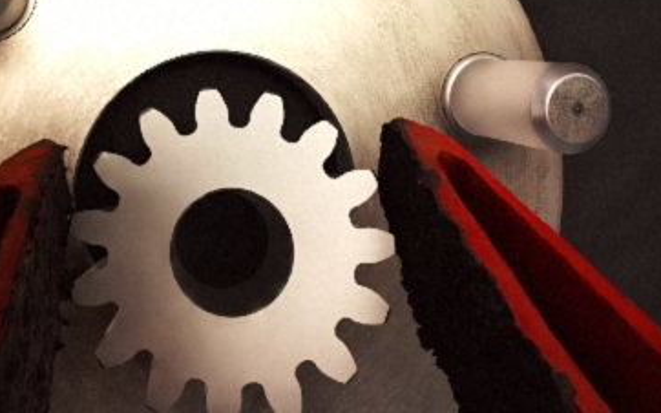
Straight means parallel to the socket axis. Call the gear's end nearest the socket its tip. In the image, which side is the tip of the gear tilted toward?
Right
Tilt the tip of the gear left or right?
Left
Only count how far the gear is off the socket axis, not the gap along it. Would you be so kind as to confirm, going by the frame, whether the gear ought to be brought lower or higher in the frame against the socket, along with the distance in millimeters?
Higher, 4.9 mm
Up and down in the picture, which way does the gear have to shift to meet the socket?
Up
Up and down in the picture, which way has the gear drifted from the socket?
Down
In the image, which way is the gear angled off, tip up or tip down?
Tip down
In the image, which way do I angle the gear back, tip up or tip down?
Tip up
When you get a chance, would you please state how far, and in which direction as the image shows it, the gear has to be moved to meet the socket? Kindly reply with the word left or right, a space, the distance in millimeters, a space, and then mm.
right 1.8 mm
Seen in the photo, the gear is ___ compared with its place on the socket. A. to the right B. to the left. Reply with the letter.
B
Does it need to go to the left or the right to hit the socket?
right
